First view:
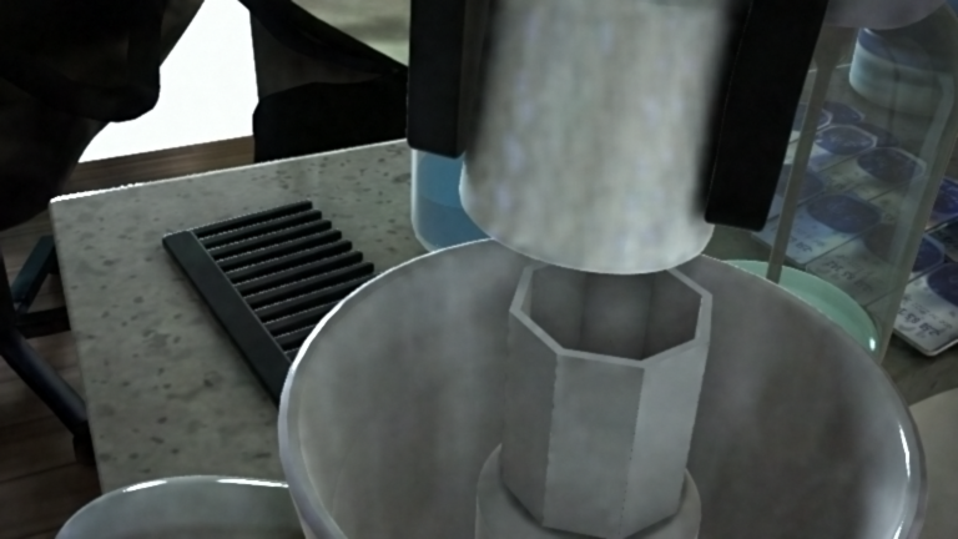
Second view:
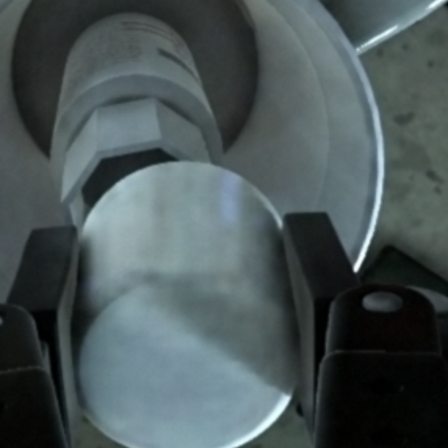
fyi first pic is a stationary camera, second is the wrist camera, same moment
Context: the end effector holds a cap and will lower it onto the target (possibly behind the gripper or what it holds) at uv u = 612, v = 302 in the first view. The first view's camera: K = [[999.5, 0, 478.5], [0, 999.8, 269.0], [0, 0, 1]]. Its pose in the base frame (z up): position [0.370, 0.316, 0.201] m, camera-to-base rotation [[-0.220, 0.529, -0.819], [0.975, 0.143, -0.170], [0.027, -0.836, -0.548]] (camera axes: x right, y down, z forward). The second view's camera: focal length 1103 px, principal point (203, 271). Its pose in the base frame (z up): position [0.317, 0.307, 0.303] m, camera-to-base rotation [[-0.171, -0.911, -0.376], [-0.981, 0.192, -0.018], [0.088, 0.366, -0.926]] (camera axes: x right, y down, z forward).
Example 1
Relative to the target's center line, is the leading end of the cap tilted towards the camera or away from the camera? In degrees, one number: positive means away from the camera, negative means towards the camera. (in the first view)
-5.8
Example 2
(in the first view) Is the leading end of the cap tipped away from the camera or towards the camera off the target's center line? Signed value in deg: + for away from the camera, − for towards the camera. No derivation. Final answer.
-5.8
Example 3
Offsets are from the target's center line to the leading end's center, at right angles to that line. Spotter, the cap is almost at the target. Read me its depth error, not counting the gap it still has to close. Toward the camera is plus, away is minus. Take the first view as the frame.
-3.9 mm
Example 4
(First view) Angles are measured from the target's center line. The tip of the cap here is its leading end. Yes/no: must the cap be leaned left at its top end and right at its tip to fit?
yes
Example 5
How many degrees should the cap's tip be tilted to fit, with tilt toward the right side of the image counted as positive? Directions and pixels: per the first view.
5.1°
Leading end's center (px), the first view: (582, 218)
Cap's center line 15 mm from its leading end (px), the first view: (603, 113)
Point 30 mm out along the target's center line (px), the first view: (636, 101)
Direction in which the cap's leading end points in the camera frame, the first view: [-0.13, 0.87, 0.47]
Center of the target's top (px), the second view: (144, 218)
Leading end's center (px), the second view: (183, 253)
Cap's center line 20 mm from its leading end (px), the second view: (184, 315)
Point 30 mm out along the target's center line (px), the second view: (151, 284)
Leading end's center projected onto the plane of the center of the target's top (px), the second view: (178, 231)
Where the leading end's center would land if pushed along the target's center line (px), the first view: (576, 283)
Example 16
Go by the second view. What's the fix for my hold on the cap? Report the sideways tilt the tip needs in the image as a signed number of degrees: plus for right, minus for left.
-4.5°
